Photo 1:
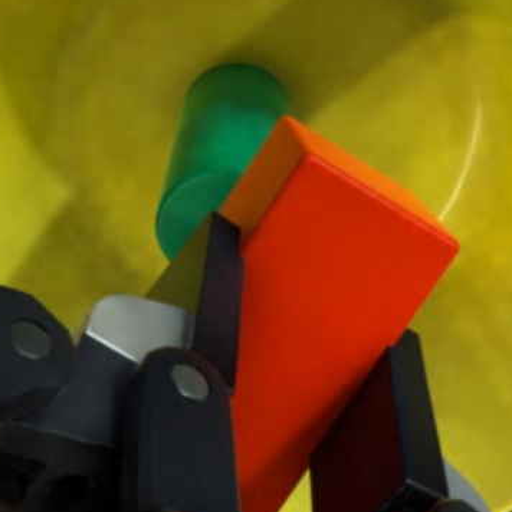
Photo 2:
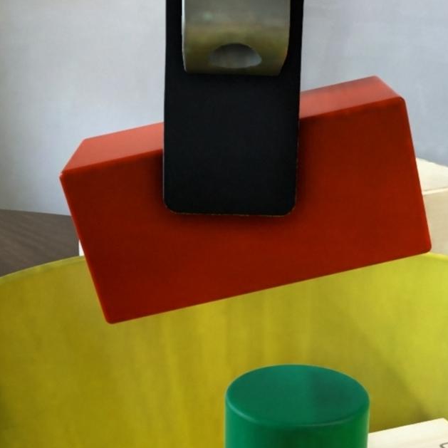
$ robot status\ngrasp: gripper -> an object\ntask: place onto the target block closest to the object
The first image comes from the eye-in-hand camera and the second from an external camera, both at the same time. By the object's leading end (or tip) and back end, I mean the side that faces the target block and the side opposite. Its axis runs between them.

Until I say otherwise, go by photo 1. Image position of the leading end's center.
(257, 289)
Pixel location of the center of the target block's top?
(224, 230)
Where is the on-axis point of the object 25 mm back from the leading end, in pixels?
(275, 351)
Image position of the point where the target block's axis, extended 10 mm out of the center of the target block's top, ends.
(221, 257)
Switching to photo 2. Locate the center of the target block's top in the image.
(298, 391)
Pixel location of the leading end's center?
(269, 266)
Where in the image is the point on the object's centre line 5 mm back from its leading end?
(263, 242)
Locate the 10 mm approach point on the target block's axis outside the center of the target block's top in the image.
(300, 345)
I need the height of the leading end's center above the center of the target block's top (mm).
24.4 mm
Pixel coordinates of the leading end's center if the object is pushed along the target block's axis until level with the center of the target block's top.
(265, 381)
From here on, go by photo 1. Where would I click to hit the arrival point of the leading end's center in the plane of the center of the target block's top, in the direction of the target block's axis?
(261, 220)
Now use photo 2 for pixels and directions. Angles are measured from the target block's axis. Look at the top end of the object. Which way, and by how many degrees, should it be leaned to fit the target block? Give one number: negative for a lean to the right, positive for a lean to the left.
-14.6°
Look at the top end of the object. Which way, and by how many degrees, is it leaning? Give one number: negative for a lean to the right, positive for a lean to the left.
+14.6°
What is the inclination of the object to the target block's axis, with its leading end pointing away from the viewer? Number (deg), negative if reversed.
1.9
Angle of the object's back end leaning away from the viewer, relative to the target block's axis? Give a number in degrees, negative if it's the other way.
-1.9
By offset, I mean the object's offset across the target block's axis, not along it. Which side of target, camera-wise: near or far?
Far.
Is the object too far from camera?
Yes
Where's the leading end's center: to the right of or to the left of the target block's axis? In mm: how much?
left, 6.7 mm
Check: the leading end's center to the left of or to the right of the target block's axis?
left
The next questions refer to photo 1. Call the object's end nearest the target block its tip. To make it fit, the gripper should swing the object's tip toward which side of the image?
Right
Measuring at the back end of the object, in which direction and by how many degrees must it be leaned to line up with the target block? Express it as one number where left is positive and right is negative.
+6.6°
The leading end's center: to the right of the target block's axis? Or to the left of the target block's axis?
right
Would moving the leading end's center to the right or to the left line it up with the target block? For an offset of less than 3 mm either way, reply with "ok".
left
